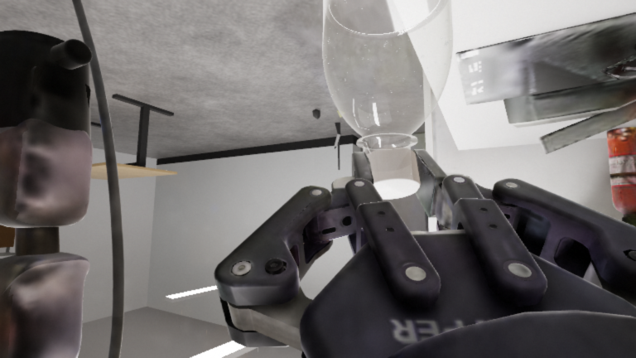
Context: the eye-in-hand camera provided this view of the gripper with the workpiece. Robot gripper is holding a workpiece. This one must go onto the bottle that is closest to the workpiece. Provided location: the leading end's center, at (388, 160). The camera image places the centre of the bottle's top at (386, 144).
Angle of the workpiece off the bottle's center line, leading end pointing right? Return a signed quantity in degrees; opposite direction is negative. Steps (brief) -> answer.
Leading end at (388, 160)
10 mm back along its center line: (390, 176)
If it were straight, that would be at (388, 178)
The difference has a component of 1.7 px right
At about 1.89 px/mm, that's 1.7 / 1.89 = 0.9 mm
Its back end leans asin(0.9 / 10) = 5° that way, so its leading end points left
Final answer: -5
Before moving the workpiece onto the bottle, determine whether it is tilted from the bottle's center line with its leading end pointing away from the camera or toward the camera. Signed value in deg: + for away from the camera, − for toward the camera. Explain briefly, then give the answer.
If it were straight, the workpiece would be seen about 80° from end-on
It's seen about 64° from end-on
Its back end leans 80 - 64 = 16° toward the camera, so its leading end points away from the camera
Final answer: 16
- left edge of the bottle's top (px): (356, 145)
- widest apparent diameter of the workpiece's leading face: 55 px
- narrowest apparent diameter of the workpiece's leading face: 24 px
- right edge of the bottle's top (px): (417, 143)
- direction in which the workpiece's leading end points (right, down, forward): [-0.02, -0.91, 0.40]
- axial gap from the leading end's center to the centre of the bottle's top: 8.9 mm
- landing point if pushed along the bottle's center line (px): (388, 144)
